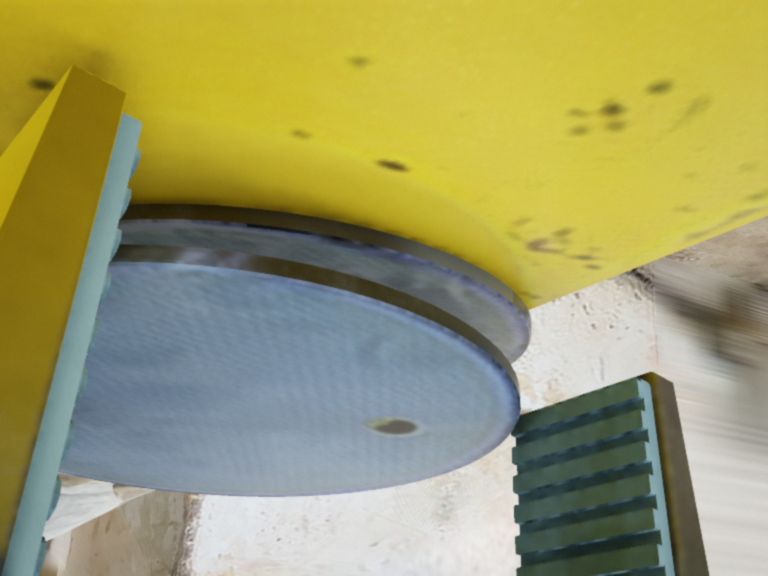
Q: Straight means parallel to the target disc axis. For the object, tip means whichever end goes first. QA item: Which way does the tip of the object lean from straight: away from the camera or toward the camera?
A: The tip leans 8.9° away from the camera.

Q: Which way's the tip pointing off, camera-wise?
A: Away from the camera.

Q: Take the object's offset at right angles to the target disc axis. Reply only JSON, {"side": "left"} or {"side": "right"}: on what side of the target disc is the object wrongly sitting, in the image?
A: {"side": "left"}

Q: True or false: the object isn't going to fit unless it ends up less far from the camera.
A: False

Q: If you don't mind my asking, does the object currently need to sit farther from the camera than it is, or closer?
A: farther

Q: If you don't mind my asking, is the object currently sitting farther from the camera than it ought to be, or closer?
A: closer
